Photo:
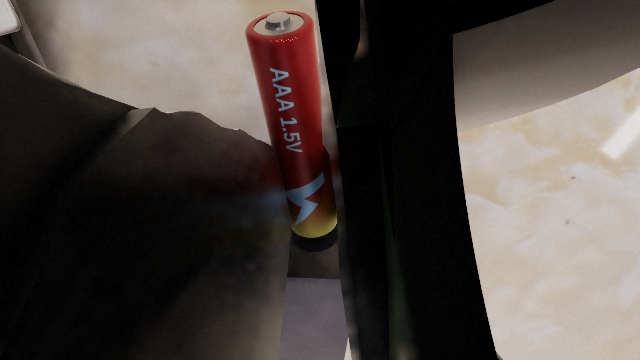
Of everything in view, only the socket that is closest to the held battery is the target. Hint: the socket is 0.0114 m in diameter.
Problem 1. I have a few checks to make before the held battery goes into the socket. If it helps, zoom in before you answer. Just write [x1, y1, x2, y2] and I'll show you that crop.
[200, 70, 440, 310]
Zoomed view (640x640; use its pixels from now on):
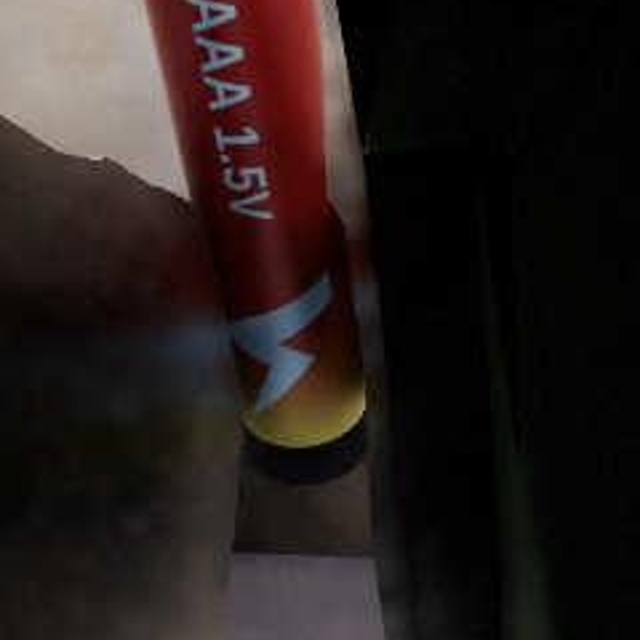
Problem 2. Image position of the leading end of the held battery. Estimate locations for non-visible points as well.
(304, 402)
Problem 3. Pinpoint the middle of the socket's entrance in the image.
(302, 429)
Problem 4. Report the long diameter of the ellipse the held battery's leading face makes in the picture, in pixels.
129
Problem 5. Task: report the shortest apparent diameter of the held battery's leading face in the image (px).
96
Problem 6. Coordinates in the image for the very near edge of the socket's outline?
(300, 485)
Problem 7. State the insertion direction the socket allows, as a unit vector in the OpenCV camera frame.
[-0.03, 0.70, 0.71]
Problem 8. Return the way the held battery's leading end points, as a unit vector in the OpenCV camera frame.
[0.11, 0.72, 0.68]
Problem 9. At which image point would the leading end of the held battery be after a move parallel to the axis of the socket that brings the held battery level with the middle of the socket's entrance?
(302, 446)
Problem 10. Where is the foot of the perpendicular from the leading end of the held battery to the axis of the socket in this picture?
(304, 385)
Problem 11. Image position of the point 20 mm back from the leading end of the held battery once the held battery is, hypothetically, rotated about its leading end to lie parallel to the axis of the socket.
(311, 212)
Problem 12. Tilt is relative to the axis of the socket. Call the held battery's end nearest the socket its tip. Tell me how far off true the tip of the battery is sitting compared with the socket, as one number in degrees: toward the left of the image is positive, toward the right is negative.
-8°
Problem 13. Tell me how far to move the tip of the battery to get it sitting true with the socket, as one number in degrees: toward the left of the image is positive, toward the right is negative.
8°
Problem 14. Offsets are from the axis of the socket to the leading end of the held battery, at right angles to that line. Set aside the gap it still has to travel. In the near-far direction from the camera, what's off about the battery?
It's too near the camera.
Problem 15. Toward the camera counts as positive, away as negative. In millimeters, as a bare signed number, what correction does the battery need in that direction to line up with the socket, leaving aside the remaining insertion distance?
-1.8
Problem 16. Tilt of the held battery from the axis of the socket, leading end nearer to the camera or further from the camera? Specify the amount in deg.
2° nearer
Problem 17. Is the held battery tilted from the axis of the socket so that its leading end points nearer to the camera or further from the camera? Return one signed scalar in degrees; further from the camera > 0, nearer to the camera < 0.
-2
